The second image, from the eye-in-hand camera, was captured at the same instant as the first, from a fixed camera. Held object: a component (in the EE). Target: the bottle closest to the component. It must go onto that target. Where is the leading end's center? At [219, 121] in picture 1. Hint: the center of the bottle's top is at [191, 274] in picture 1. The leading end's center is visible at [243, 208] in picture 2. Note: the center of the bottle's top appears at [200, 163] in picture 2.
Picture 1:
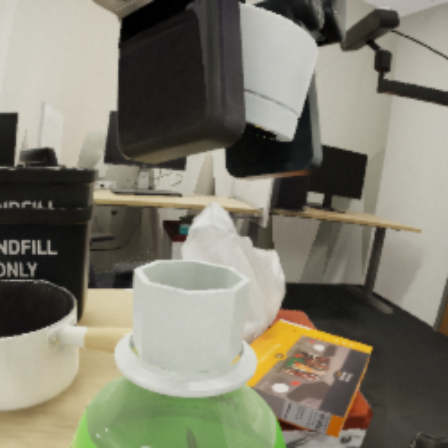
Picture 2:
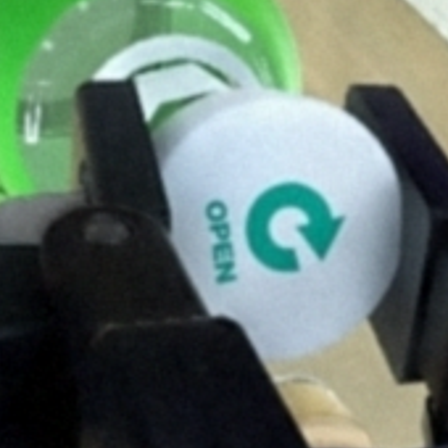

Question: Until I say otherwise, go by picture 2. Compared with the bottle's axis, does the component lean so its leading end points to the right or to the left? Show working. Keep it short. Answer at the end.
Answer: Leading end at [243, 208]
20 mm back along its center line: [278, 227]
If it were straight, that would be at [289, 254]
The difference has a component of 11.4 px to the left
At about 8.81 px/mm, that's 11.4 / 8.81 = 1.3 mm
Its back end leans asin(1.3 / 20) = 4° that way, so its leading end points to the right
So: Right
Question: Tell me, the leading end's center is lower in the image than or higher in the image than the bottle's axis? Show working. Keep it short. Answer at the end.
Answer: Leading end at [243, 208], bottle at [200, 163]
Gap along the axis ≈ 31.7 mm
Pushed straight on, it lands at [188, 154]
Its miss has a component of 9.5 px toward the top of the picture
Scale that way ≈ 6.71 px/mm
Offset = 9.5 / 6.71 = 1.4 mm
So: Higher
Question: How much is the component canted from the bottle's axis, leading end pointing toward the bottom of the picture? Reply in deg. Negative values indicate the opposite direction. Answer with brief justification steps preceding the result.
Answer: Leading end at [243, 208]
20 mm back along its center line: [278, 227]
If it were straight, that would be at [289, 254]
The difference has a component of 26.1 px toward the top of the picture
At about 8.84 px/mm, that's 26.1 / 8.84 = 3.0 mm
Its back end leans asin(3.0 / 20) = 9° that way, so its leading end points toward the bottom of the picture
So: 9
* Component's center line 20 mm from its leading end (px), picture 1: [248, 32]
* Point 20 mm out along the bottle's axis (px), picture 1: [201, 177]
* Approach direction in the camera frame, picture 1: [-0.12, 0.94, 0.32]
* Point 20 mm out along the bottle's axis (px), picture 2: [234, 196]
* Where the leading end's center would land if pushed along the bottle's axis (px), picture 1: [202, 274]
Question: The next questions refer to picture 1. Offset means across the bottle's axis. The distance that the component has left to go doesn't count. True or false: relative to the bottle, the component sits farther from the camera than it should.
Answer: True
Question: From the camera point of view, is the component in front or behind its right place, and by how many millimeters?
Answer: Behind, 0.7 mm
